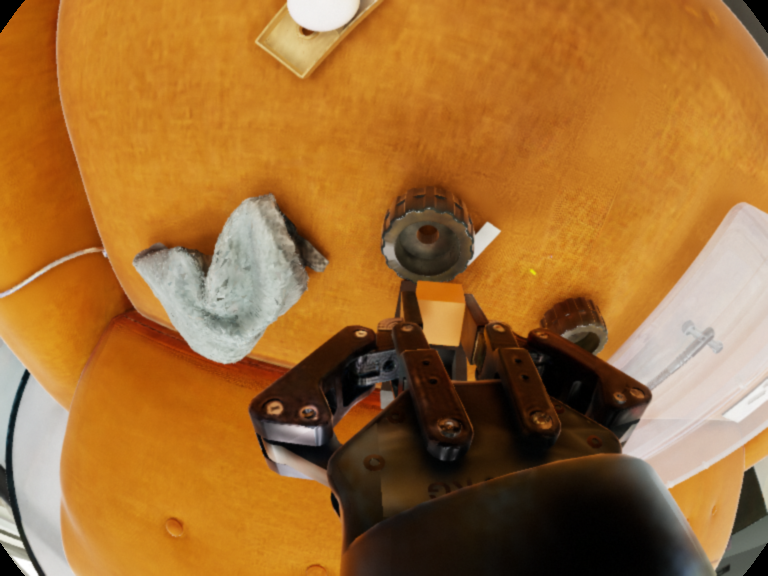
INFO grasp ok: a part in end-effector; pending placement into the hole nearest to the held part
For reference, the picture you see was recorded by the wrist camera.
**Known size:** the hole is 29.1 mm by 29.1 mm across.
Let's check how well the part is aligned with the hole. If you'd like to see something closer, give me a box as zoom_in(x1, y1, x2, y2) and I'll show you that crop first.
zoom_in(340, 250, 510, 420)
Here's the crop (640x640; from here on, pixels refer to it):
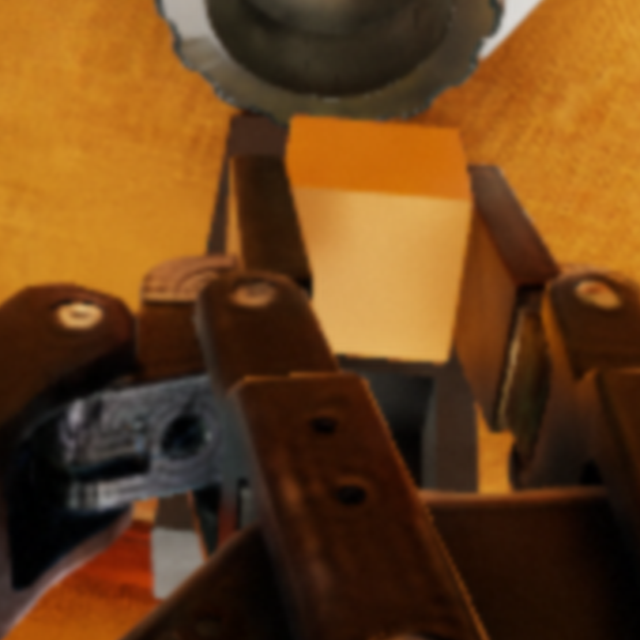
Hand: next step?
Swing the part's tail end 15 degrees nearer to the camera, pivoting on its leading end. Move the part 5.9 mm nearer to the camera. Then guide it straight in.
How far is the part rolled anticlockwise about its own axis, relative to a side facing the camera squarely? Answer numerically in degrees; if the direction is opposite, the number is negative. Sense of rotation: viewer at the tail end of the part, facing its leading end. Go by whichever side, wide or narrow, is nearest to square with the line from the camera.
3
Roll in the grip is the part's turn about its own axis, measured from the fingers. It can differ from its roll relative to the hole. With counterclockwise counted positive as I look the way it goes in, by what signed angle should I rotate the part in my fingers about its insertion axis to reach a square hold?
9°
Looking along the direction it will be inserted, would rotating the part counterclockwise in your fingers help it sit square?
Yes
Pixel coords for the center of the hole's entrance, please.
[345, 438]
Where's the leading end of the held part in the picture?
[359, 310]
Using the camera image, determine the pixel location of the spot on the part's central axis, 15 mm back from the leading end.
[370, 220]
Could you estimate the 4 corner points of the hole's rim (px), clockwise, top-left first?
[263, 362], [435, 377], [435, 520], [244, 503]
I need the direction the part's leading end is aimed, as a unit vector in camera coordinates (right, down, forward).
[-0.03, 0.92, 0.39]
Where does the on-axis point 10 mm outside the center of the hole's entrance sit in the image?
[351, 398]
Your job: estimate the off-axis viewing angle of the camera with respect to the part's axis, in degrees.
60
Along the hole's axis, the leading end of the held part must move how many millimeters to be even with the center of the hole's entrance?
23.1 mm
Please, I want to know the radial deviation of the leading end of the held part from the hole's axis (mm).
6.0
